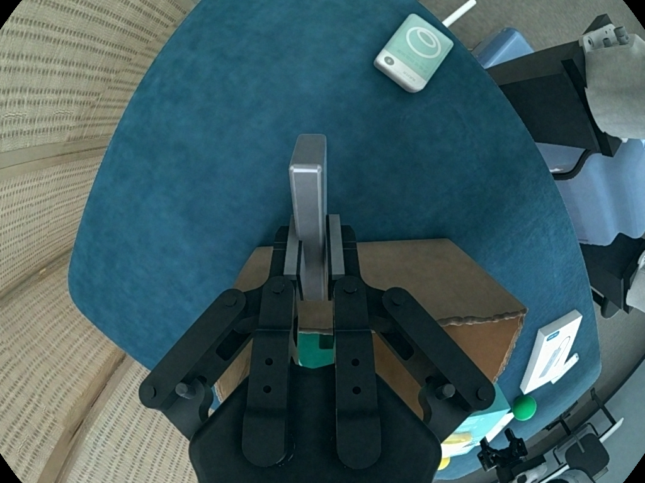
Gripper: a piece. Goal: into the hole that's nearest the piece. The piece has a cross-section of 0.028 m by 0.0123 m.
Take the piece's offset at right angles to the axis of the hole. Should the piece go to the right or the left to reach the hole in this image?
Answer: The right
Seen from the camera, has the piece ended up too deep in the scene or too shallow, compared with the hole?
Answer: Too deep
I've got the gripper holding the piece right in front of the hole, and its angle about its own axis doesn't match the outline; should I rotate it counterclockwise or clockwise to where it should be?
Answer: Rotate it 3° counterclockwise.
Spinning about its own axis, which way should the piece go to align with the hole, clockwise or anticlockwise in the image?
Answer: It should go anticlockwise.
